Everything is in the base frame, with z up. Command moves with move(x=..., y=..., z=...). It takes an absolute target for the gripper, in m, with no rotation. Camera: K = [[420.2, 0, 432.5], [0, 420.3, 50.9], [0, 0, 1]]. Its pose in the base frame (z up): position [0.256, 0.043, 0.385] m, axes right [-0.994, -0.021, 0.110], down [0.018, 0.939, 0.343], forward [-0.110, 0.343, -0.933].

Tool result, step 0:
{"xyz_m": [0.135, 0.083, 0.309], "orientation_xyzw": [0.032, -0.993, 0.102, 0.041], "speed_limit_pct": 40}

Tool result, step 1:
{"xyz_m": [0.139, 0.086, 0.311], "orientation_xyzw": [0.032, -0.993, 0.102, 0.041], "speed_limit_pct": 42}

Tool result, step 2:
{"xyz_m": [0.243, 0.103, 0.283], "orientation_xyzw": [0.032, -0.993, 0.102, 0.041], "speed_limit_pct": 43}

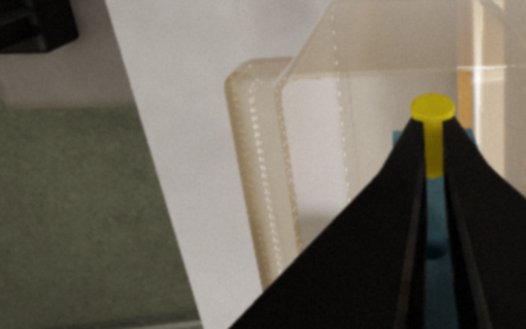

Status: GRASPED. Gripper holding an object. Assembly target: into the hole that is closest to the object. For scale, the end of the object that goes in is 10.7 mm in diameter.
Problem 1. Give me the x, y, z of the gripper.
[0.243, 0.103, 0.283]
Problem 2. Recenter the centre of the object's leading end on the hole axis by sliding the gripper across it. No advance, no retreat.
move(x=0.243, y=0.103, z=0.283)
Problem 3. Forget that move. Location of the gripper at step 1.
[0.139, 0.086, 0.311]
